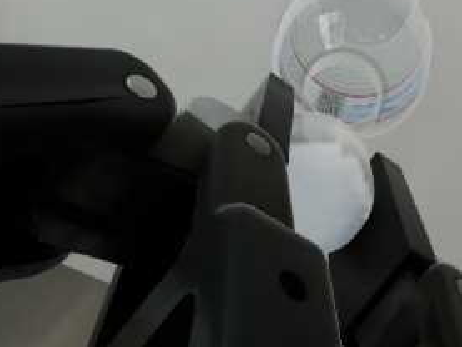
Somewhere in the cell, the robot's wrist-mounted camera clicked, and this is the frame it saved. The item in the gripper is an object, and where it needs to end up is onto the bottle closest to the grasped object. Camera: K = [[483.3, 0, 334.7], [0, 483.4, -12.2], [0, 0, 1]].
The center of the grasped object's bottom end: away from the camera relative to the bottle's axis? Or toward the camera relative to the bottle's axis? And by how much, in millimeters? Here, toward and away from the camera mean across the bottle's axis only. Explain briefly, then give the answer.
Leading end at [307, 170], bottle at [340, 103]
Gap along the axis ≈ 29.5 mm
Pushed straight on, it lands at [323, 118]
Its miss has a component of 18.8 px away from the camera
Scale that way ≈ 3.31 px/mm
Offset = 18.8 / 3.31 = 5.7 mm
=> Away, 5.7 mm
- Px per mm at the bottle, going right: 3.5
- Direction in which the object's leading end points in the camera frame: [-0.06, -0.14, 0.99]
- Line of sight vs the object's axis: 29°
